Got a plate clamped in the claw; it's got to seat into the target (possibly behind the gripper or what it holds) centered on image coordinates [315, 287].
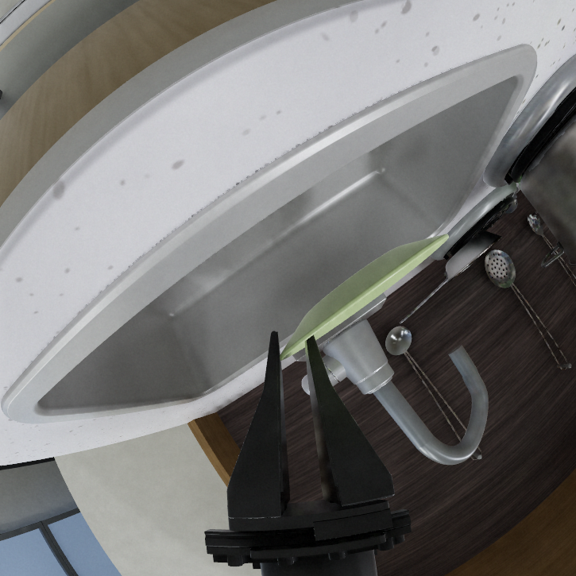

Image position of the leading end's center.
(354, 283)
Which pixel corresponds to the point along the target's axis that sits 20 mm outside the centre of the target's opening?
(340, 322)
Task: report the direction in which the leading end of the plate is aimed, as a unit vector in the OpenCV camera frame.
[-0.57, -0.80, 0.20]
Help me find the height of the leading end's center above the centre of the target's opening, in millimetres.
7.3 mm
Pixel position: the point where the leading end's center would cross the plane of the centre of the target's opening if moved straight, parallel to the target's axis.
(345, 272)
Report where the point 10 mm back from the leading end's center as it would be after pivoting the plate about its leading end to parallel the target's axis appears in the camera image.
(366, 300)
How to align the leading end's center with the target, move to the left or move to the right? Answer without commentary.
left
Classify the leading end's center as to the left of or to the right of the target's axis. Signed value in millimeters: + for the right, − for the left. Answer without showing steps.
15.8
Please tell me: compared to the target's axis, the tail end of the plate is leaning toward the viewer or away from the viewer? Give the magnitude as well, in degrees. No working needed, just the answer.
away, 5 deg
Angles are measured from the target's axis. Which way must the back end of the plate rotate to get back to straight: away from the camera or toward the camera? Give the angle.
Toward the camera, 5°
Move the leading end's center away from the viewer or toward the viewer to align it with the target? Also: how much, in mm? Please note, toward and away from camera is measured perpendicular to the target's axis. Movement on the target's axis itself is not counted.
toward, 9.6 mm
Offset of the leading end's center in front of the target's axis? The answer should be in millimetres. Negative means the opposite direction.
-9.6
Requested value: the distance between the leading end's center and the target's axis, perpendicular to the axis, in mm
18.5 mm
